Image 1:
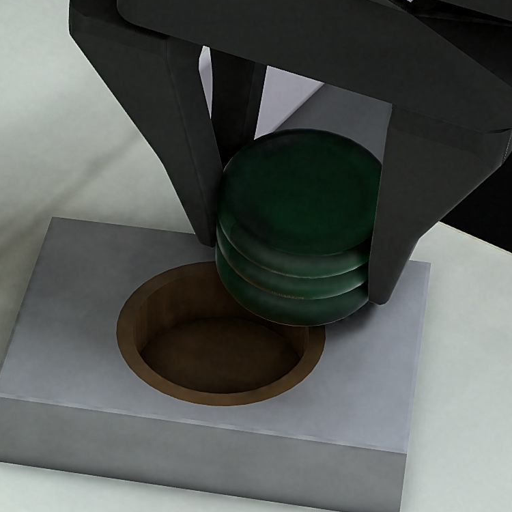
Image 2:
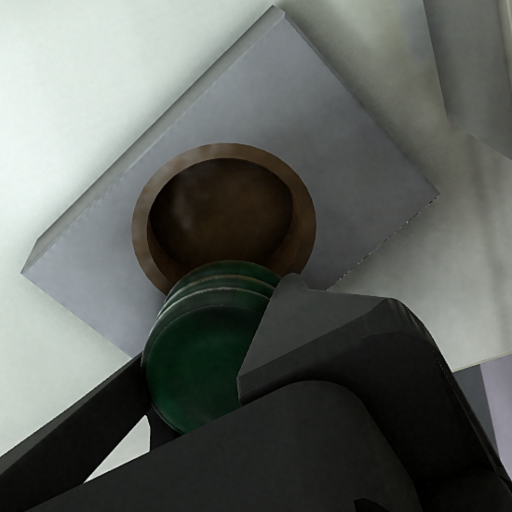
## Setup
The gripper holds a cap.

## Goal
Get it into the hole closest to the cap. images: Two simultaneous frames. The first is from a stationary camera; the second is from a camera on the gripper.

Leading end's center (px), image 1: (298, 261)
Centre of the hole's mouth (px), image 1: (220, 330)
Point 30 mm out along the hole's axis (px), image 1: (223, 219)
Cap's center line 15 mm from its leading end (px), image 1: (304, 214)
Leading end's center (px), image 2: (233, 327)
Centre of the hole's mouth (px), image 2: (225, 232)
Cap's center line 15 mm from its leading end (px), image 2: (228, 359)
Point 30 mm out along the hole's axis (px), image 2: (235, 296)
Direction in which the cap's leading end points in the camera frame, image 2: [0.05, -0.34, 0.94]
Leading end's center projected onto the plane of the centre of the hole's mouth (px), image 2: (231, 311)
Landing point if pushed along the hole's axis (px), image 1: (297, 286)
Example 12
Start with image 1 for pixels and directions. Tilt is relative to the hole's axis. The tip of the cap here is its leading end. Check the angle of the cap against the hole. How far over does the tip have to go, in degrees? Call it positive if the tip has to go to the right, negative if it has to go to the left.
+2°
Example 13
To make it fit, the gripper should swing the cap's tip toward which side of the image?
Right
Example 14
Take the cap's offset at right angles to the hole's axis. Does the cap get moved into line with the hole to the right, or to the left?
left
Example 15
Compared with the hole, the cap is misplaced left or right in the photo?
Right
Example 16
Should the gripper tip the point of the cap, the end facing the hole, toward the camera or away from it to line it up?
Toward the camera
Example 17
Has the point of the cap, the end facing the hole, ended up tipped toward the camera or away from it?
Away from it
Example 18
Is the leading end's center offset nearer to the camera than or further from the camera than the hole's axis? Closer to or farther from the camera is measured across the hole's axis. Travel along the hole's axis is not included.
Further
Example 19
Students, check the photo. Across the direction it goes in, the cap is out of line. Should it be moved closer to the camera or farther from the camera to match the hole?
Closer
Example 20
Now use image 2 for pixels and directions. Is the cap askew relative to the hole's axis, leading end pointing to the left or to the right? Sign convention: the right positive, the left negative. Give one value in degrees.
8
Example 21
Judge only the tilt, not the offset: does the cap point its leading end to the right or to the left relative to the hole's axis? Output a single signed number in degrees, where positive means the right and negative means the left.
8
